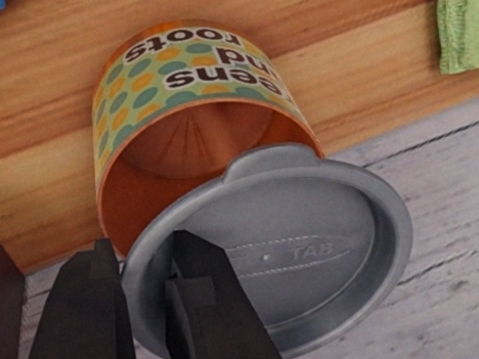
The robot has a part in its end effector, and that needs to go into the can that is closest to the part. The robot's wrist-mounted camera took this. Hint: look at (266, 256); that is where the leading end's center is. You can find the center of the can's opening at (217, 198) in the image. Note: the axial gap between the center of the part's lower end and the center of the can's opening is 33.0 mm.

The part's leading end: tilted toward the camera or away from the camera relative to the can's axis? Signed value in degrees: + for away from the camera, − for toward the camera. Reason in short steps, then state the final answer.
Leading end at (266, 256)
10 mm back along its center line: (277, 291)
If it were straight, that would be at (277, 289)
The difference has a component of 2.8 px away from the camera
At about 3.2 px/mm, that's 2.8 / 3.2 = 0.9 mm
Its rear end leans asin(0.9 / 10) = 5° that way, so its leading end points toward the camera
Final answer: -5
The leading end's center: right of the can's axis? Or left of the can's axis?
right
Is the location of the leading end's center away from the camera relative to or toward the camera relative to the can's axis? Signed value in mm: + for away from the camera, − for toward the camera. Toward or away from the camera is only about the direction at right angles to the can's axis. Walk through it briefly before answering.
Leading end at (266, 256), can at (217, 198)
Gap along the axis ≈ 33.0 mm
Pushed straight in, it lands at (237, 171)
Its miss has a component of 19.9 px toward the camera
Scale that way ≈ 2.9 px/mm
Offset = 19.9 / 2.9 = 6.9 mm
Final answer: -6.9
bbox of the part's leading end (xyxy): [144, 165, 377, 332]
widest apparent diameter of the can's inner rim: 225 px
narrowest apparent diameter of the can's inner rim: 171 px
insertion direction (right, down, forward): [-0.27, -0.51, 0.82]
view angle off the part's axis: 51°
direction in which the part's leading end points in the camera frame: [-0.27, -0.58, 0.77]
